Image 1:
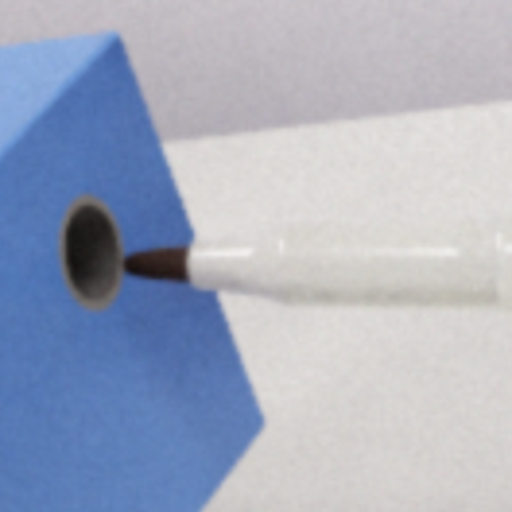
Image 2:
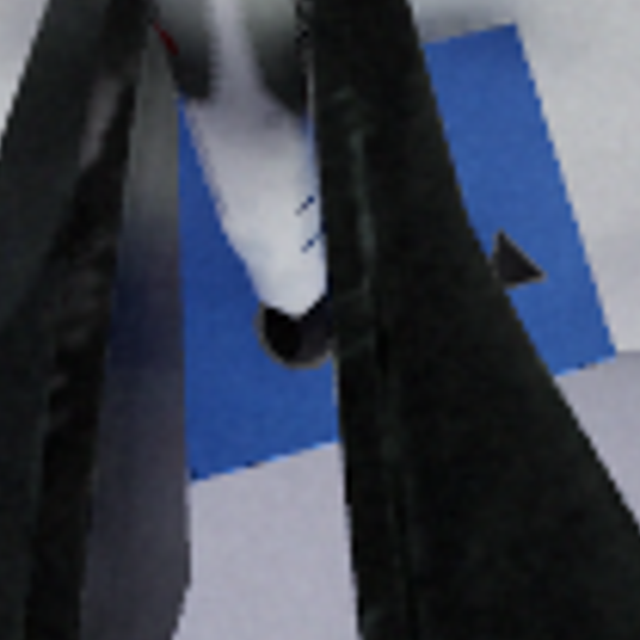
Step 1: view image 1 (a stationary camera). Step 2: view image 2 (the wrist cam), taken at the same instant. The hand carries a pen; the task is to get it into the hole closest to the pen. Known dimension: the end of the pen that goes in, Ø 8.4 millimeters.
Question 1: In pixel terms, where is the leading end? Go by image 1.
(123, 264)
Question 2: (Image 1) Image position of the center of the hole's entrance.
(92, 253)
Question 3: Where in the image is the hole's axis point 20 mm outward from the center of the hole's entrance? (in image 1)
(279, 233)
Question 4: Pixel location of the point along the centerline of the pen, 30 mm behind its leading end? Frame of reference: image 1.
(440, 262)
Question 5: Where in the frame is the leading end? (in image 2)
(297, 309)
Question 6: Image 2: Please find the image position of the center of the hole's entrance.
(300, 325)
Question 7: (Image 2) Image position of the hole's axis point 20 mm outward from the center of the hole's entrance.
(335, 308)
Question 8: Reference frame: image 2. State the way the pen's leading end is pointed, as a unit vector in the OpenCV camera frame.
[-0.02, 0.41, 0.91]
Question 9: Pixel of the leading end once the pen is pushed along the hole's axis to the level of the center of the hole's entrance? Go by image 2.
(293, 312)
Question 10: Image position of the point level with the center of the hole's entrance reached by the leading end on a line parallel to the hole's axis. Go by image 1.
(99, 266)
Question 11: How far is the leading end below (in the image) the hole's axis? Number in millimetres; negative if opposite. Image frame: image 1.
1.3
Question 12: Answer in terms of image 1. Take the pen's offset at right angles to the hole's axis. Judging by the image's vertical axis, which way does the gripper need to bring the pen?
Up
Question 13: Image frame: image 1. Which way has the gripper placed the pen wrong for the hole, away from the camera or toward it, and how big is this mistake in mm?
Away from the camera, 1.1 mm.
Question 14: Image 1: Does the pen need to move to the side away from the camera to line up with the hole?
No
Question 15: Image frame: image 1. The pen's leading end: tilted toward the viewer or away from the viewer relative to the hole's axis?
toward
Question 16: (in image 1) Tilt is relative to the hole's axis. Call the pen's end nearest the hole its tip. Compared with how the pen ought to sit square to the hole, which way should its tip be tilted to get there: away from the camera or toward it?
Away from the camera
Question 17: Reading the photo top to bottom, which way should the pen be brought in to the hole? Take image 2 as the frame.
Toward the bottom
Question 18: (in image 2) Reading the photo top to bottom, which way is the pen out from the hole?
Toward the top
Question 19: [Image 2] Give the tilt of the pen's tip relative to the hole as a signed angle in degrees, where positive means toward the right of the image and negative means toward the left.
+13°
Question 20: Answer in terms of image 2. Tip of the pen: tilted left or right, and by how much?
Right by 13°
